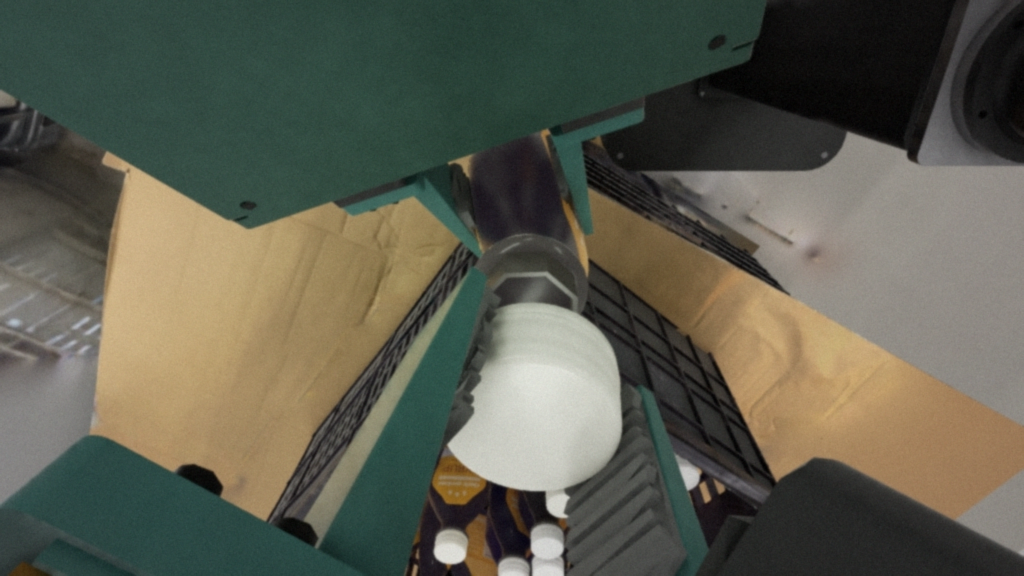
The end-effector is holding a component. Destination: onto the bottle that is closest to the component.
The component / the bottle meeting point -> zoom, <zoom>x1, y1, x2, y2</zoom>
<zoom>370, 190, 670, 490</zoom>
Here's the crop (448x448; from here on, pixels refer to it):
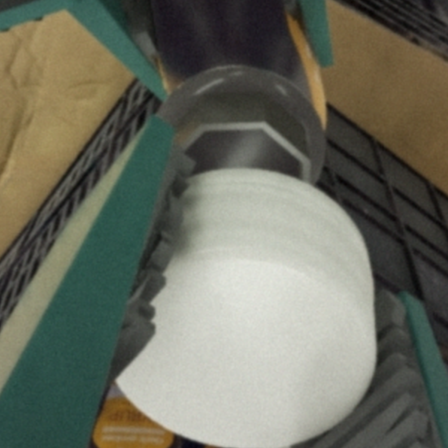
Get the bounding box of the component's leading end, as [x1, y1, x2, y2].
[128, 165, 369, 359]
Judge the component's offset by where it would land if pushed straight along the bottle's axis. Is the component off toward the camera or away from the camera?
toward the camera
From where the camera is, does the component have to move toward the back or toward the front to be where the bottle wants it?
back
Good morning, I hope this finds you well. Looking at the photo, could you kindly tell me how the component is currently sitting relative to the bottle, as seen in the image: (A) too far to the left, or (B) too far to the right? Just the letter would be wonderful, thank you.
B
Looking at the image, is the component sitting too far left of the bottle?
No
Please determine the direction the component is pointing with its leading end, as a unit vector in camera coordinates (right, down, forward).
[0.11, -0.49, 0.87]
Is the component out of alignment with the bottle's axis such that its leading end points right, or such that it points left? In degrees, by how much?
4° right
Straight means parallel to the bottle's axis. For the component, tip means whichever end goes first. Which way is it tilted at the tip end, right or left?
right
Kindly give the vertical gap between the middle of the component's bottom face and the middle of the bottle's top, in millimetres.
37.1
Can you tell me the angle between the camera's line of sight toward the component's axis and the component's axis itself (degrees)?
39
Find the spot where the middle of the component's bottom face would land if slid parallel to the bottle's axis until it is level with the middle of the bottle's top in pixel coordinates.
(247, 158)
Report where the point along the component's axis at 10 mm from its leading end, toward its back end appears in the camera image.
(241, 314)
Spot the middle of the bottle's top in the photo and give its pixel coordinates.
(236, 190)
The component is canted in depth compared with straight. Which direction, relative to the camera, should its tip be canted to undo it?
Away from the camera
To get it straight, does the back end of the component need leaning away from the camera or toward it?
Toward the camera
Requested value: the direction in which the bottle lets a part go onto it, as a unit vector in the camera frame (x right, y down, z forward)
[0.05, -0.44, 0.89]
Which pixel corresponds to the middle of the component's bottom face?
(246, 270)
